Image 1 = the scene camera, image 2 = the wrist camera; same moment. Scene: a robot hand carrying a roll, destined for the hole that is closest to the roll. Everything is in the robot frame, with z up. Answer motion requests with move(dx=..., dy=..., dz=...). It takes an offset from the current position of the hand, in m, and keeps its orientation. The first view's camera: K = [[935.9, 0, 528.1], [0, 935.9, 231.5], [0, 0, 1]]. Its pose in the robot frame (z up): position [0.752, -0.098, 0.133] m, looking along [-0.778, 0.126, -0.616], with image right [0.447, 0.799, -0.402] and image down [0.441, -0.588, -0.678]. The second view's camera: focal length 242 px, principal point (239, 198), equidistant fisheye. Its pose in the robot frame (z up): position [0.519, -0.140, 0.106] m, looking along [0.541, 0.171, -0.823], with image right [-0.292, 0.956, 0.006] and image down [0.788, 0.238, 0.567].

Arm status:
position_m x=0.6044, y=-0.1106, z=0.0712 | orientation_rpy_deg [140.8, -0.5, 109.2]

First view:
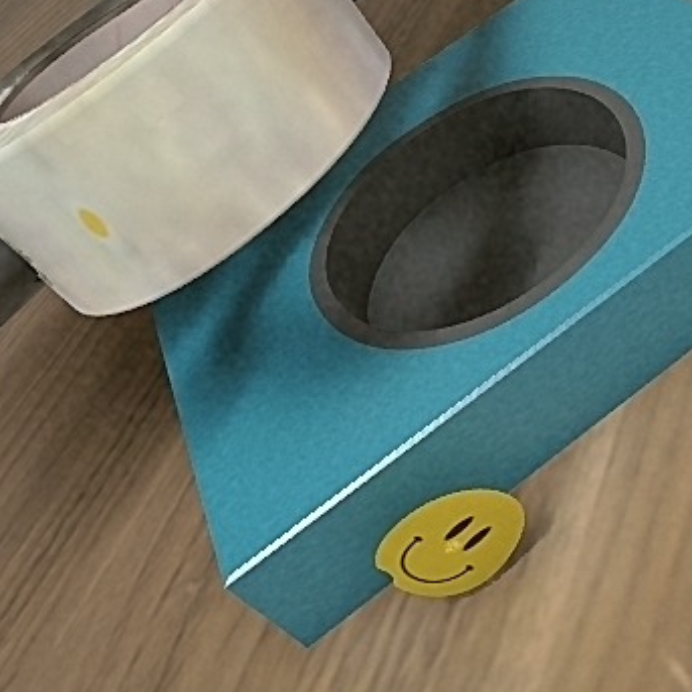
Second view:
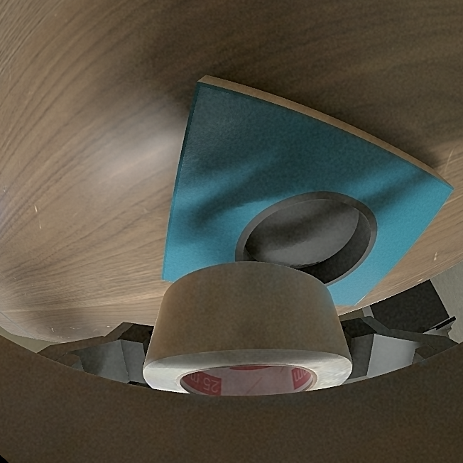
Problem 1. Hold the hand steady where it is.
move(dx=0.0000, dy=0.0000, dz=0.0000)

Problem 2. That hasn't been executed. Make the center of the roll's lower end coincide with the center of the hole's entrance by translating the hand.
move(dx=-0.0068, dy=0.0328, dz=-0.0388)
